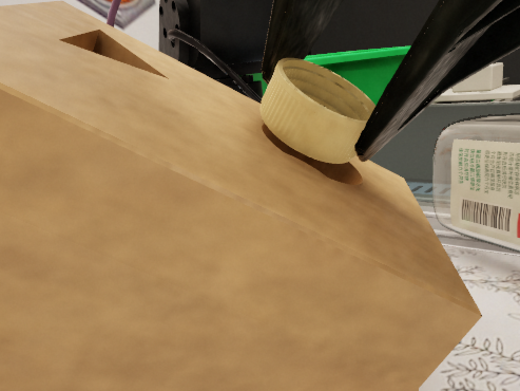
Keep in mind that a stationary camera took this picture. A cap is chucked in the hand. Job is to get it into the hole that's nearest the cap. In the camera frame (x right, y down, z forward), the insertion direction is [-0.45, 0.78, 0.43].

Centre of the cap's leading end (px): (306, 132)
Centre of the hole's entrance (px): (313, 152)
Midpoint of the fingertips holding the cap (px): (309, 110)
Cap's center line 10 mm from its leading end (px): (324, 100)
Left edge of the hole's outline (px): (263, 124)
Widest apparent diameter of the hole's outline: 114 px
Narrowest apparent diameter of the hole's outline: 29 px
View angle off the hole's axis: 76 deg
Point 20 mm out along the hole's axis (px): (350, 86)
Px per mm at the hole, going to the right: 3.6
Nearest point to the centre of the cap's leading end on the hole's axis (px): (320, 139)
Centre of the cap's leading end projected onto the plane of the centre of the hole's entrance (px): (300, 145)
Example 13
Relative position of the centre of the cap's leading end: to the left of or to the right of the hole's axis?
Left
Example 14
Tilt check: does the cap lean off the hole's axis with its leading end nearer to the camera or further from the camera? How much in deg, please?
Further, 10 deg
